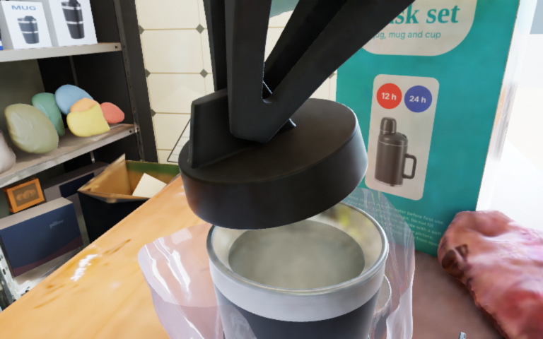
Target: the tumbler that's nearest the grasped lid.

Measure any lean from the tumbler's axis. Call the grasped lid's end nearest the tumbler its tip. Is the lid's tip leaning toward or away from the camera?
It's leaning away from the camera.
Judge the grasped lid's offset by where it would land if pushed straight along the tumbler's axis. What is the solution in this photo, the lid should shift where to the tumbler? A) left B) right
B
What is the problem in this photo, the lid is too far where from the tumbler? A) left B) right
A
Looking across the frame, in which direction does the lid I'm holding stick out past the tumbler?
To the left.
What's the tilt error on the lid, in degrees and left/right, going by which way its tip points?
12° right
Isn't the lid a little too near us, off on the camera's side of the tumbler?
No
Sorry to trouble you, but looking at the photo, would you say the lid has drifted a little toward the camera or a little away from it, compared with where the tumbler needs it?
away
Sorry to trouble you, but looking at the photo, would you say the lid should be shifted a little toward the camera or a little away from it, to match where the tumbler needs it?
toward
